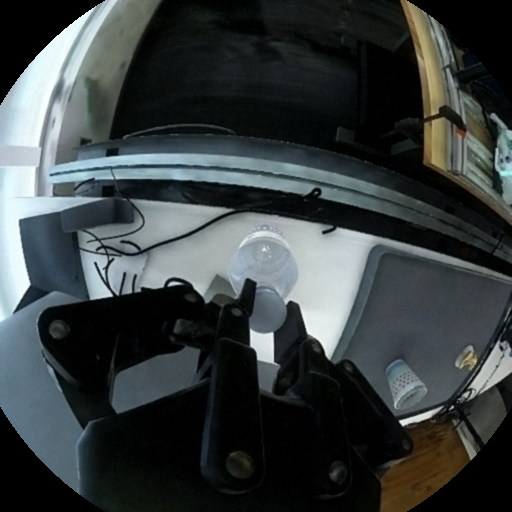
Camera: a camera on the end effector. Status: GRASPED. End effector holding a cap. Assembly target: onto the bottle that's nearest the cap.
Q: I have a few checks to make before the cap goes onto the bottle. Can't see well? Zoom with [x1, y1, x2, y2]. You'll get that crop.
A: [210, 240, 310, 340]
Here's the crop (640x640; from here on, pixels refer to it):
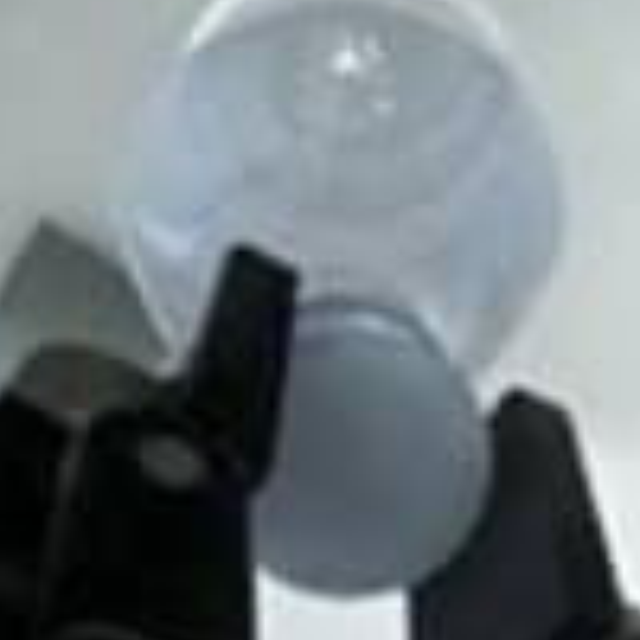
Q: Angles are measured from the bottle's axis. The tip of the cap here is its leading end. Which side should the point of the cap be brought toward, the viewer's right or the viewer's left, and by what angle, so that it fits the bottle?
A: The viewer's right, 8°
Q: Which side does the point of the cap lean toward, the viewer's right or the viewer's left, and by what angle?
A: The viewer's left, 8°
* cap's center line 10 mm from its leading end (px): [346, 453]
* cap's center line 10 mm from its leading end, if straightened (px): [328, 480]
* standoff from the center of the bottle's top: 32 mm
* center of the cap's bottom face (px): [332, 428]
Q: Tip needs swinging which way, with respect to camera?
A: Toward the camera.
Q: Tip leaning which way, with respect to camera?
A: Away from the camera.
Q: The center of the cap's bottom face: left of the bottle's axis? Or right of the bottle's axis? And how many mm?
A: 0 mm
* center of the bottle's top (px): [337, 313]
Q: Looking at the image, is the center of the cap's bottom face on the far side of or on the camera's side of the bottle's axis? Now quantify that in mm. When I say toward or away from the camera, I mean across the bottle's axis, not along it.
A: 2 mm to the camera's side
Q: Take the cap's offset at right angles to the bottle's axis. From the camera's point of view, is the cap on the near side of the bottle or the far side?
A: The near side.
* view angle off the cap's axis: 15°
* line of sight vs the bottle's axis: 25°
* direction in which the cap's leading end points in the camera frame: [-0.10, 0.01, 0.99]
